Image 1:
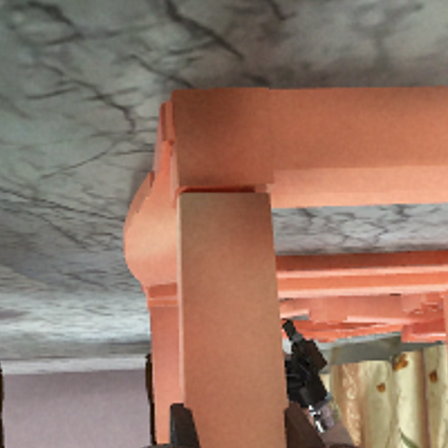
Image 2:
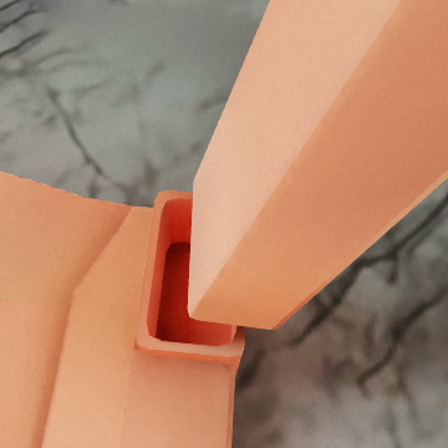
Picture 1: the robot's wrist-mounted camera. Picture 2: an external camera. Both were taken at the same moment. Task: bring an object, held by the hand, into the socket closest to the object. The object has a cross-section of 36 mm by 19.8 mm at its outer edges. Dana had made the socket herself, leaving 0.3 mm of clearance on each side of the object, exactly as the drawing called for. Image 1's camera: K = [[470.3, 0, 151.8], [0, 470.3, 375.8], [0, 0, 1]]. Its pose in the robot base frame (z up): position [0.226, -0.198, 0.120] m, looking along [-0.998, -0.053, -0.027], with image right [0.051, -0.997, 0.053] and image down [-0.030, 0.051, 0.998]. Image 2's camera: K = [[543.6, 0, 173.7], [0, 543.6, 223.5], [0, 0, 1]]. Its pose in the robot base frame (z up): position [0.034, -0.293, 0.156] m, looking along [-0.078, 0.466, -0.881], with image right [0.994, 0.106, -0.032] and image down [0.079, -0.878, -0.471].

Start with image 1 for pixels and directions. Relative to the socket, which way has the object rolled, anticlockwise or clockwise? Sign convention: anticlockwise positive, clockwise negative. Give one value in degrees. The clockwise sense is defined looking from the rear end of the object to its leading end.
3
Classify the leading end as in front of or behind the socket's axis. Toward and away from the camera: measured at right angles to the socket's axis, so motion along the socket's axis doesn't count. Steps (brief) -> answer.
Image 1: leading end at (221, 208), socket at (221, 197)
Image 2: leading end at (234, 247), socket at (196, 267)
Let g be the gap along the axis, d the offset away from image 1's camera, and s the offset to the right in image 1
s ≈ -0.2 mm
In image 1 it looks 4.3 mm out along the axis: 0.93 g + 0.37 d = 4.3
In image 2 it looks 8.2 mm across the axis (right is positive): -0.99 d + 0.14 s = 8.2
Solving: g = 7.9 mm, d = -8.3 mm
Answer: in front
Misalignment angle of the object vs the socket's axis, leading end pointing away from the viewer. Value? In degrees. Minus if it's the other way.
14
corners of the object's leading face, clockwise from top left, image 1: (178, 193), (271, 192), (260, 222), (175, 222)
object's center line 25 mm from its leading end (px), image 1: (224, 263)
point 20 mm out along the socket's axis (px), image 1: (223, 243)
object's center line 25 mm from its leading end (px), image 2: (275, 185)
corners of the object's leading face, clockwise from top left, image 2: (194, 173), (273, 187), (280, 330), (187, 318)
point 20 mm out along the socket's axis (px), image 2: (197, 227)
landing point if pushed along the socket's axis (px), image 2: (232, 262)
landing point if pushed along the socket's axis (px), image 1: (220, 189)
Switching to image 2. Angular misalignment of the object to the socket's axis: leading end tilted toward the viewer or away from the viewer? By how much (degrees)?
3 degrees toward
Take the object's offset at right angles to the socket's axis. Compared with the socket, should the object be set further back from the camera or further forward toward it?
Further forward
